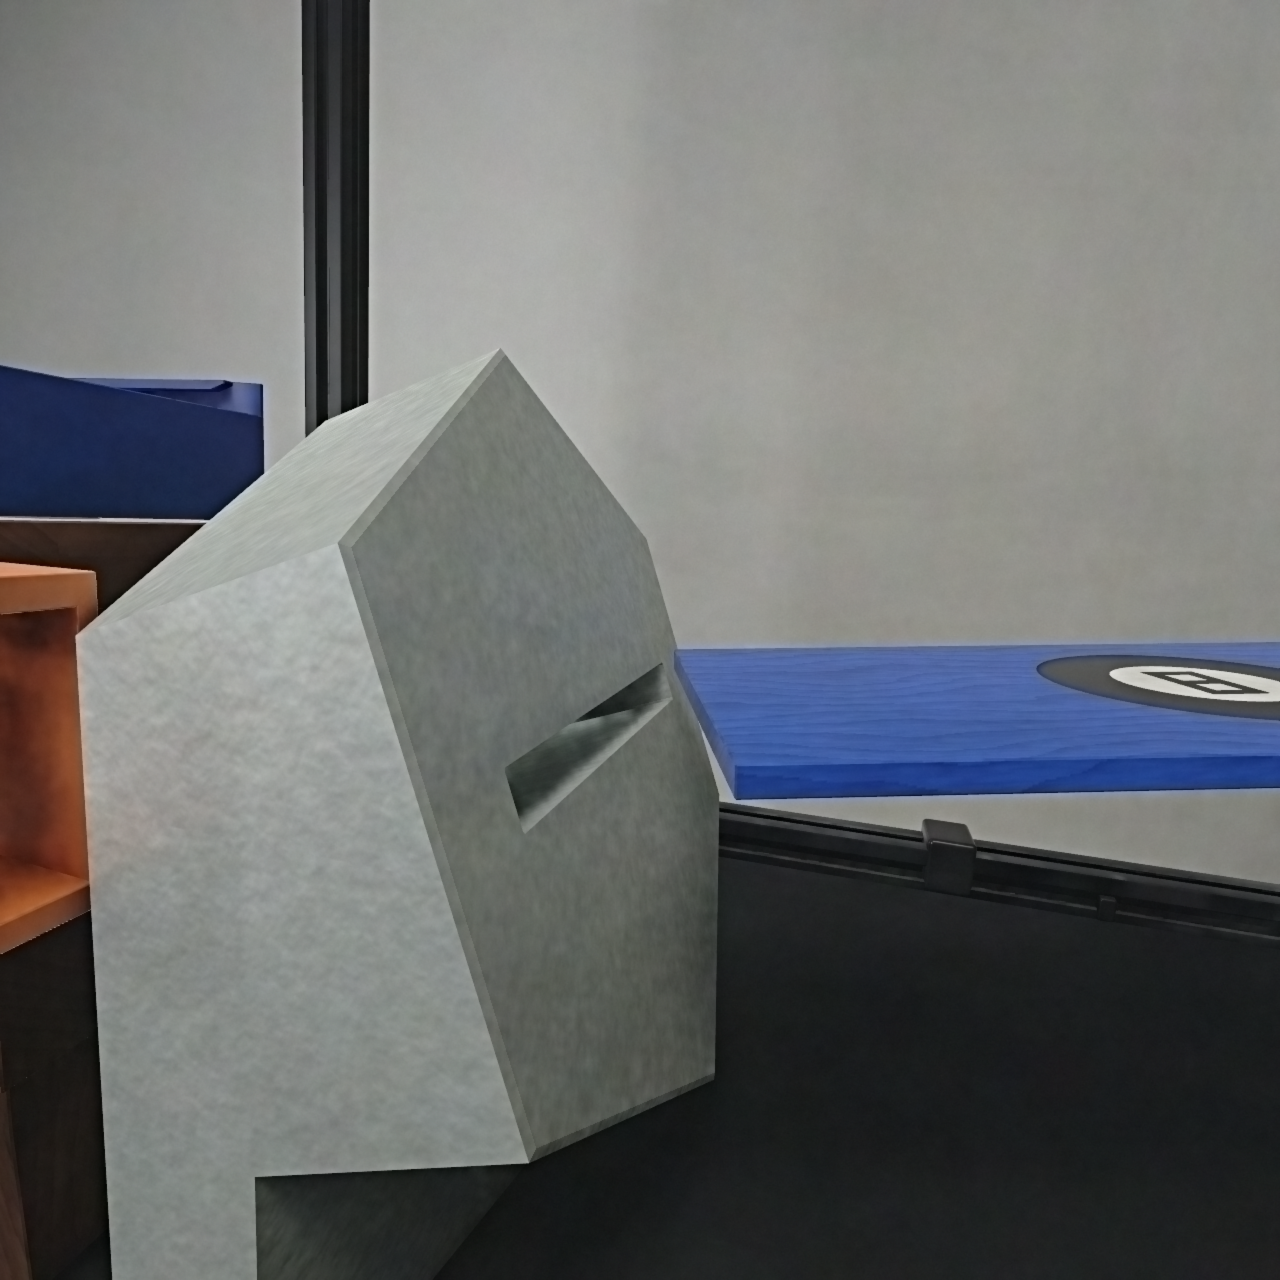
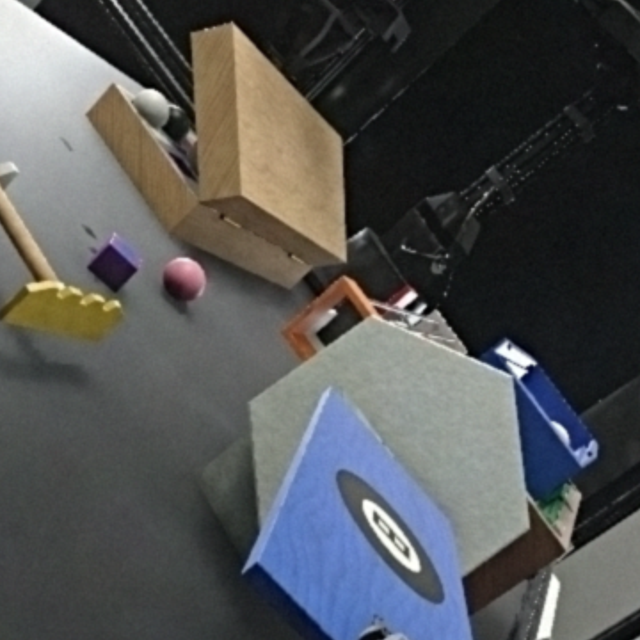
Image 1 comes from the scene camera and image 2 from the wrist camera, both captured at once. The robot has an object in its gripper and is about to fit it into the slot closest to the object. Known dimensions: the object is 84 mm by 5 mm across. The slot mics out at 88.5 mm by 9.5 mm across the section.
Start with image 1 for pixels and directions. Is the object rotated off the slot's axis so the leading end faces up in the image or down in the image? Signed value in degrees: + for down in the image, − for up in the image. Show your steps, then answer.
Leading end at (695,702)
50 mm back along its center line: (960,698)
If it were straight, that would be at (981,635)
The difference has a component of 60.8 px down in the image
At about 5.72 px/mm, that's 60.8 / 5.72 = 10.6 mm
Its back end leans asin(10.6 / 50) = 12° that way, so its leading end points up in the image
So: -12

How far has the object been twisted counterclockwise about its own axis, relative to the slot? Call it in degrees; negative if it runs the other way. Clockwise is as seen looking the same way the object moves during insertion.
4

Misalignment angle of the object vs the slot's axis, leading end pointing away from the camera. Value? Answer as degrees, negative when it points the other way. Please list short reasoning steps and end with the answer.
If it were straight, the object would be seen about 76° from end-on
It's seen about 97° from end-on
Its back end leans 97 - 76 = 21° farther from the camera, so its leading end points closer to the camera
So: -21
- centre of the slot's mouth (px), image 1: (613,723)
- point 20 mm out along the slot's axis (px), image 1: (712,700)
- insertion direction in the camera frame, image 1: [-0.92, 0.25, 0.30]
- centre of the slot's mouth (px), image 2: (387,465)
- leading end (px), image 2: (389,460)
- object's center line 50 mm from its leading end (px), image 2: (387,495)
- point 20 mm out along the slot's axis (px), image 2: (388,459)
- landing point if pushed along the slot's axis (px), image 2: (388,465)
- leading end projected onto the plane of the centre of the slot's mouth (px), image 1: (613,722)

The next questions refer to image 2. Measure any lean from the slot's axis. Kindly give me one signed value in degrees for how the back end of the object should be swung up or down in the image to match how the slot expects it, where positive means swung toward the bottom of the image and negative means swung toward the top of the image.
-24°
